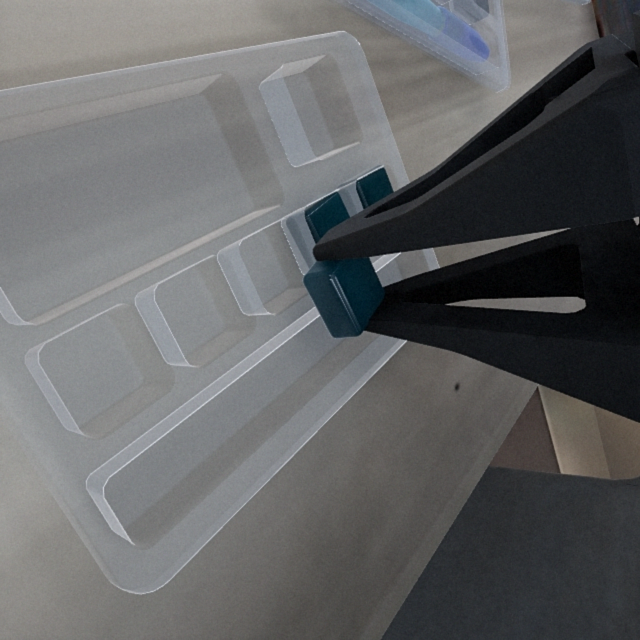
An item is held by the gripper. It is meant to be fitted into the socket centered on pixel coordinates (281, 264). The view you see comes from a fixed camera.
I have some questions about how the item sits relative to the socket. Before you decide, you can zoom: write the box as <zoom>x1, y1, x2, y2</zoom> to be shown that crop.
<zoom>130, 180, 410, 460</zoom>
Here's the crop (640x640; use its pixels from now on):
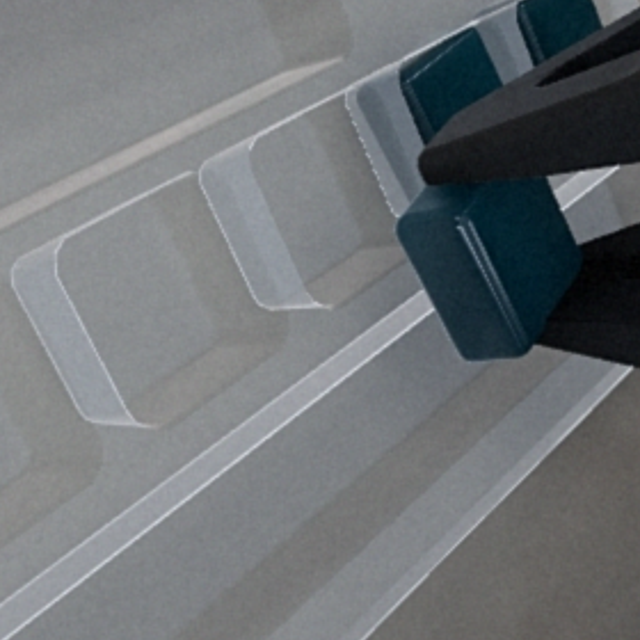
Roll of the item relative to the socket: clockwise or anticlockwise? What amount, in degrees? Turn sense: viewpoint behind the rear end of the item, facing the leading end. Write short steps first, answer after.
Across its leading end, its midline runs from (422, 179) to (492, 319)
Matched to the socket, that would run from (429, 172) to (486, 326)
So it's rolled about 10° anticlockwise
=> anticlockwise, 10°
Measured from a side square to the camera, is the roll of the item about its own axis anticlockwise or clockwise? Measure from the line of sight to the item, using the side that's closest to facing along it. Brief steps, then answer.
Across its leading end, its midline runs from (422, 179) to (492, 319)
Square to the camera, that would run from (444, 166) to (472, 335)
So it's rolled about 29° anticlockwise
=> anticlockwise
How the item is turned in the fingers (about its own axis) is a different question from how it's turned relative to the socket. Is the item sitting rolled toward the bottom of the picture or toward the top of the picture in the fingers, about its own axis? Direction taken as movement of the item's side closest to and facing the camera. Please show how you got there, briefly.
Across its leading end, its midline runs from (422, 179) to (492, 319)
Square in the fingers, that would run from (426, 175) to (489, 323)
So it's rolled about 5° toward the bottom of the picture
=> down
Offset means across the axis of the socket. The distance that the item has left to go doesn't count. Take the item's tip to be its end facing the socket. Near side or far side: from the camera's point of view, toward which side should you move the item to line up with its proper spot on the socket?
Near side
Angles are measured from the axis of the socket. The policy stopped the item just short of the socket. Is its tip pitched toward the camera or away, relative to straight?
Its tip is pitched toward the camera.
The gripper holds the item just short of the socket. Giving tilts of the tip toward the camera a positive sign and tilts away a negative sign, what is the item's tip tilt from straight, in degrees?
+8°
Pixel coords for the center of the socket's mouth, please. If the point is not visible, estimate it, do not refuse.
(346, 193)
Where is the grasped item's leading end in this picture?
(458, 251)
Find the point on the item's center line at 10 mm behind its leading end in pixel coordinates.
(529, 239)
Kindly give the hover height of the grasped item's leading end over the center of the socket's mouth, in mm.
11.3 mm
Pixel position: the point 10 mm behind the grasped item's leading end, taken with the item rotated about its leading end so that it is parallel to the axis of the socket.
(522, 239)
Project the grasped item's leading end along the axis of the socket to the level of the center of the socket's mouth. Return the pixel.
(393, 263)
